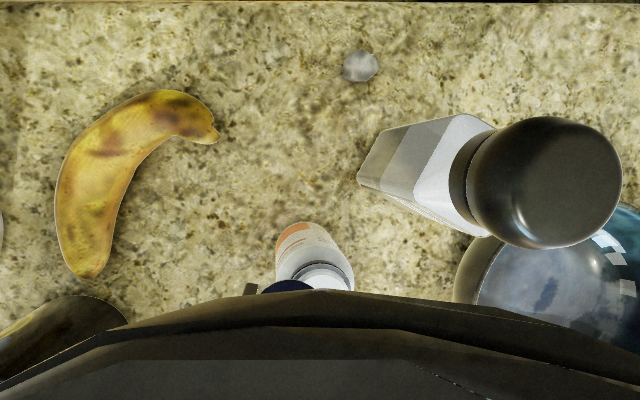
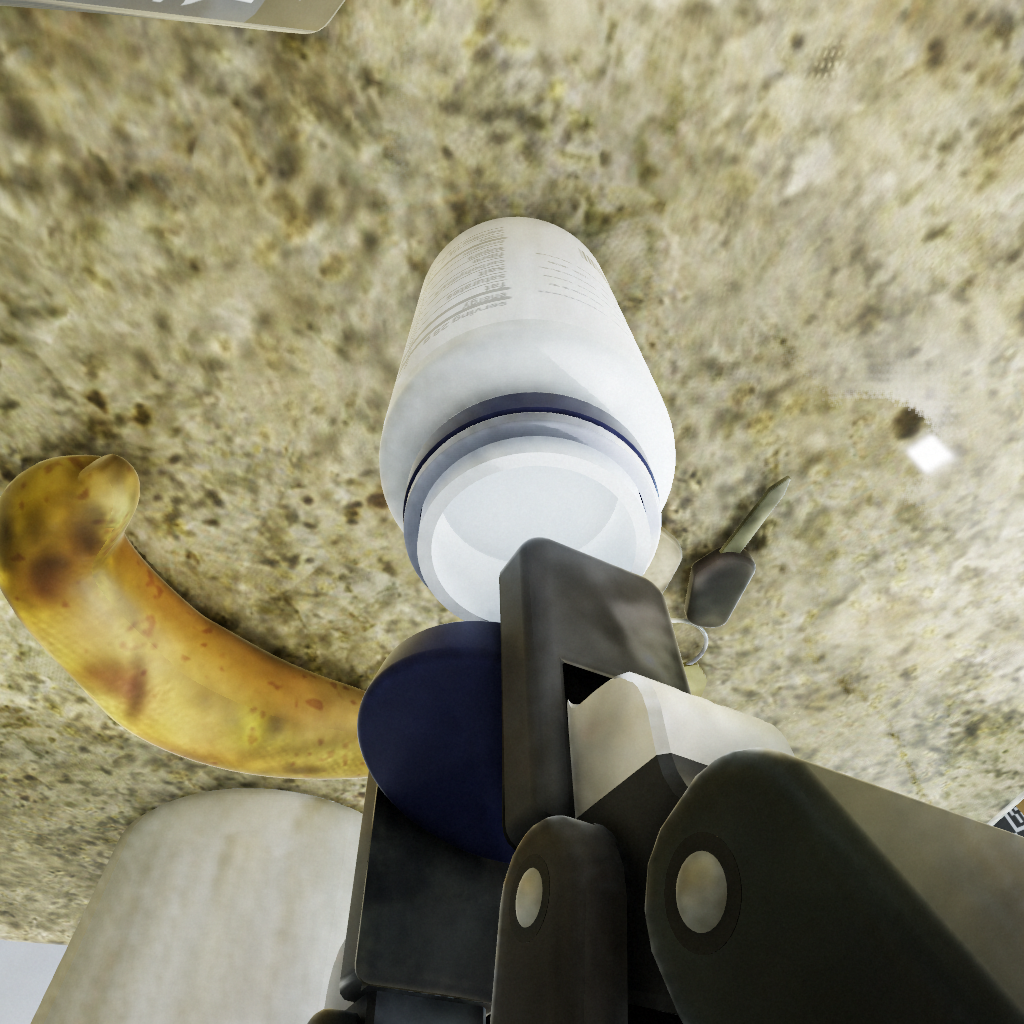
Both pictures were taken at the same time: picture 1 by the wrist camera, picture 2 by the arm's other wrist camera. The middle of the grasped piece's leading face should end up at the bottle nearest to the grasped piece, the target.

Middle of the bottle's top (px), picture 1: (321, 299)
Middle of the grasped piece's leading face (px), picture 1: (288, 317)
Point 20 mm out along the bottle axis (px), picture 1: (326, 316)
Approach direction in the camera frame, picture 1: [-0.14, -0.13, 0.98]
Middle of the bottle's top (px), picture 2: (534, 553)
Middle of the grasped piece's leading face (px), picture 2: (504, 733)
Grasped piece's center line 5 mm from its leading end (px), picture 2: (495, 761)
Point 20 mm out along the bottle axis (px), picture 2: (542, 659)
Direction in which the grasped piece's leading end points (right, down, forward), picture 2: [0.25, -0.47, 0.85]
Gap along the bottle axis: 0.016 m
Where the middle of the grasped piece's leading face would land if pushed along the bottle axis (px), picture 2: (503, 646)
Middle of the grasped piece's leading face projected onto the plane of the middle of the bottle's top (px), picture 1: (287, 303)

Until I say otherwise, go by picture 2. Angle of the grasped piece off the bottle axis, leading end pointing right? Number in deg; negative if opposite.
16

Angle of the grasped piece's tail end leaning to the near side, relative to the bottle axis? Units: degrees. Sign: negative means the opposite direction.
6

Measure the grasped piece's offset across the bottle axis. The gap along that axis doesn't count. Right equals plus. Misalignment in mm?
-5 mm

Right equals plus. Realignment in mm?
5 mm

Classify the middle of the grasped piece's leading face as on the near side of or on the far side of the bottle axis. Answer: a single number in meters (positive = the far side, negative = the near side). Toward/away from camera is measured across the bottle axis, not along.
0.018

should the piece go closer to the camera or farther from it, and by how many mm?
closer to the camera, 18 mm

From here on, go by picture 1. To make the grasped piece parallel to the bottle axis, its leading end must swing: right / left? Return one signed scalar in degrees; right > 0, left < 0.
4

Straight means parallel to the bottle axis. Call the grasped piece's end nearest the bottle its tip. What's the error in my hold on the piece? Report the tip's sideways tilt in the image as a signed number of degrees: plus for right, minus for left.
-4°
